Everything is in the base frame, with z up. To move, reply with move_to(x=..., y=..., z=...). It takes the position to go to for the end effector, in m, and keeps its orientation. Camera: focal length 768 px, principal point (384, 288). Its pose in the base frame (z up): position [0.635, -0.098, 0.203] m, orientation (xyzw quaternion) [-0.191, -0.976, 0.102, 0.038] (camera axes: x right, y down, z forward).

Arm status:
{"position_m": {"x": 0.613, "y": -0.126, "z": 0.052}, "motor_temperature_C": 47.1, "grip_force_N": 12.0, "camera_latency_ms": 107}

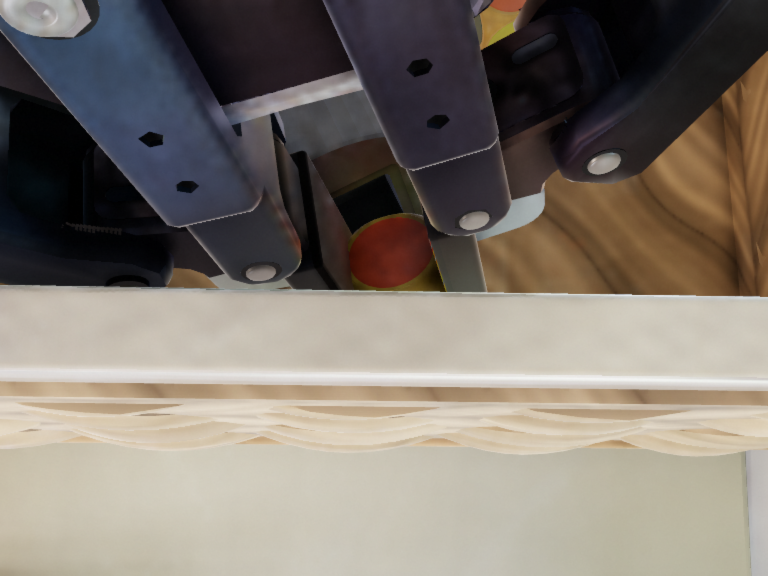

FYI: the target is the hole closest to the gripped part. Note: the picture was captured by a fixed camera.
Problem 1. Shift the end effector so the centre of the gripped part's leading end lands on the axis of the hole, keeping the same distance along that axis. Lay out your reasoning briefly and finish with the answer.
Now at {"x": 0.613, "y": -0.126, "z": 0.052}
Move by {"x": 0.006, "y": 0.000, "z": 0.001}
x: 0.613 + 0.006 = 0.619
y: -0.126 + 0.000 = -0.126
z: 0.052 + 0.001 = 0.053
=> move_to(x=0.619, y=-0.126, z=0.053)
